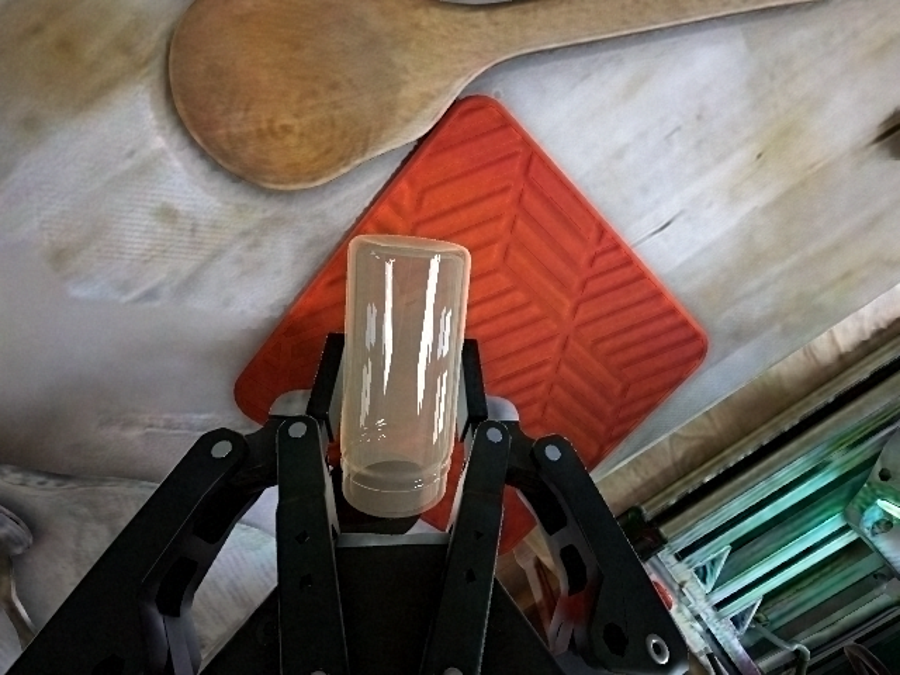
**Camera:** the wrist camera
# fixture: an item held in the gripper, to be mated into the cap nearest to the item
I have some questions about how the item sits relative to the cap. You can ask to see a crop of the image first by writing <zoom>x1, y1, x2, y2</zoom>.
<zoom>90, 165, 600, 675</zoom>
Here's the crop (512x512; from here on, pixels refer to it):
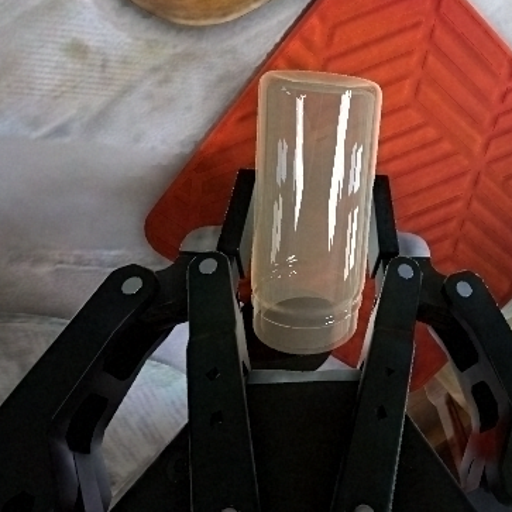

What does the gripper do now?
Tilt the item's rear end 7 deg to the left and 6 deg toward the viewer, pivoting on its leading end. Move the item 10.5 mm to the left and 11.7 mm away from the viewer. Then push it straight in.

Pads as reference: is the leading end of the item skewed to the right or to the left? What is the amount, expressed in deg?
0 deg

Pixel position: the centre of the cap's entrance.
(282, 319)

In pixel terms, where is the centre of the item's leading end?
(306, 319)

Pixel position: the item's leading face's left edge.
(253, 323)

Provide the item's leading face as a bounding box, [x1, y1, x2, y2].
[253, 293, 356, 354]

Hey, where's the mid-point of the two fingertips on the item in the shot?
(315, 183)

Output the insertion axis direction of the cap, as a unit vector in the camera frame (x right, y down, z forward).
[0.01, 0.96, 0.29]

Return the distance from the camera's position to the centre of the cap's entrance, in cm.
17.7 cm

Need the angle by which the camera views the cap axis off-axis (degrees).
51

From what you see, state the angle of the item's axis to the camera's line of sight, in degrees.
57

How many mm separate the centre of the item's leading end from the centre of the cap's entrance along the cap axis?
7.4 mm

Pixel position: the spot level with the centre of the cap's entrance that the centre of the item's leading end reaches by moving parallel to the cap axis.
(307, 333)

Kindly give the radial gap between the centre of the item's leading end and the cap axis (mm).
15.7
